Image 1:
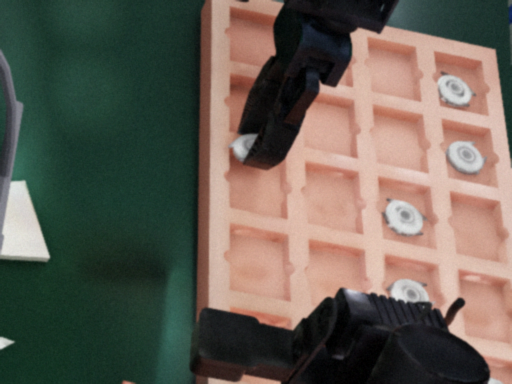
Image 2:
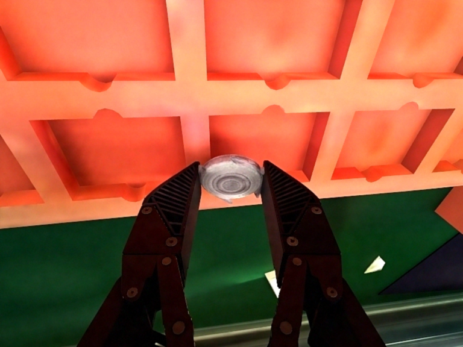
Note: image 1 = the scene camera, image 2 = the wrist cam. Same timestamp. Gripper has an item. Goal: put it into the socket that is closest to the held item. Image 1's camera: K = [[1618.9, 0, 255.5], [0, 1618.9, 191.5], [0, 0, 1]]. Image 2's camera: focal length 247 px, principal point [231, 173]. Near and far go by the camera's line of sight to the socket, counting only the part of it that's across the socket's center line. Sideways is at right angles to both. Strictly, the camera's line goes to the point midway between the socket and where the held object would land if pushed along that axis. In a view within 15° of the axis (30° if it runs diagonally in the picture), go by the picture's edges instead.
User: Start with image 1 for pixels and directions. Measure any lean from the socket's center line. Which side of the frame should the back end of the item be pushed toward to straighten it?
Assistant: Right

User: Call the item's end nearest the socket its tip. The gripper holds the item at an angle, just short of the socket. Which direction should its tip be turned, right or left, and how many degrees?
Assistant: Left, 17.8 degrees

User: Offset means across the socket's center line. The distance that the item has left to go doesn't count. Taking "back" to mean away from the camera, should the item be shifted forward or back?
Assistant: forward

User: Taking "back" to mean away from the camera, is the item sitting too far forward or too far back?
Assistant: too far back

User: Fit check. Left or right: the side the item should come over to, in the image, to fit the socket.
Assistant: Right
